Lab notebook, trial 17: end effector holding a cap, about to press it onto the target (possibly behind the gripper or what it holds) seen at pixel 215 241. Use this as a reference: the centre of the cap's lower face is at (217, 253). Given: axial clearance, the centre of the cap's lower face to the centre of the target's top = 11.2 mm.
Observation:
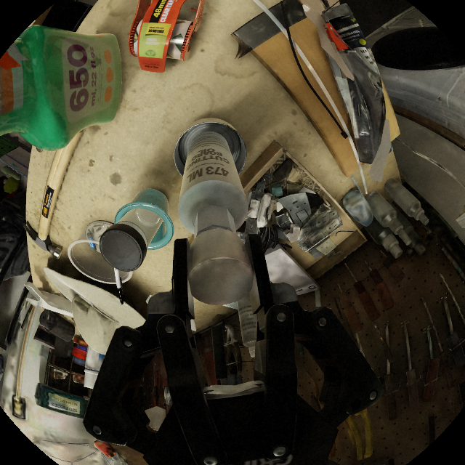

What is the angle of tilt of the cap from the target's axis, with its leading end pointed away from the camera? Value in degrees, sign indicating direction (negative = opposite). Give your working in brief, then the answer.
If it were straight, the cap would be seen about 49° from end-on
It's seen about 37° from end-on
Its rear end leans 49 - 37 = 12° closer to the camera, so its leading end points farther from the camera
So: 12
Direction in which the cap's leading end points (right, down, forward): [-0.13, -0.51, 0.85]
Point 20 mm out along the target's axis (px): (218, 267)
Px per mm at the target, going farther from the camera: 1.1
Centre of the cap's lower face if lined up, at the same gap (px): (216, 254)
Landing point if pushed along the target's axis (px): (215, 239)
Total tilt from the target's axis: 12 degrees
